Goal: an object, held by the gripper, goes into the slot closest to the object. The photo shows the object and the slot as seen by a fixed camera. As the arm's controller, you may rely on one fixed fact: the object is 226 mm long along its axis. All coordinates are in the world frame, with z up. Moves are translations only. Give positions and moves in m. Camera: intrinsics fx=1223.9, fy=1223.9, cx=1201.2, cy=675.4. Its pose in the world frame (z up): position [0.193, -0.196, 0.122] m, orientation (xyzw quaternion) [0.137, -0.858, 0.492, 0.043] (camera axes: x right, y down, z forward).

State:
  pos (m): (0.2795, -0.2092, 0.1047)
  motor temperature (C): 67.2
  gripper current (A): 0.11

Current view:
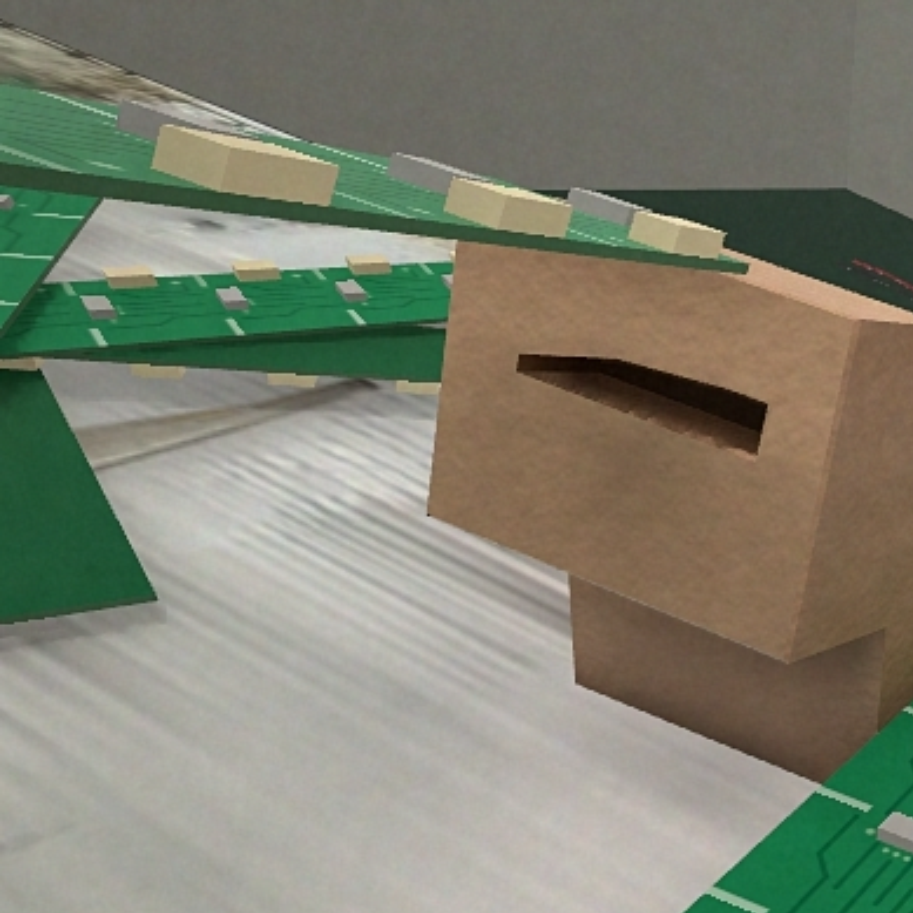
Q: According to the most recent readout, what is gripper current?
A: 0.11 A
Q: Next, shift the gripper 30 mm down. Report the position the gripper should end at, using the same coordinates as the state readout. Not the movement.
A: (0.2795, -0.2092, 0.0747)
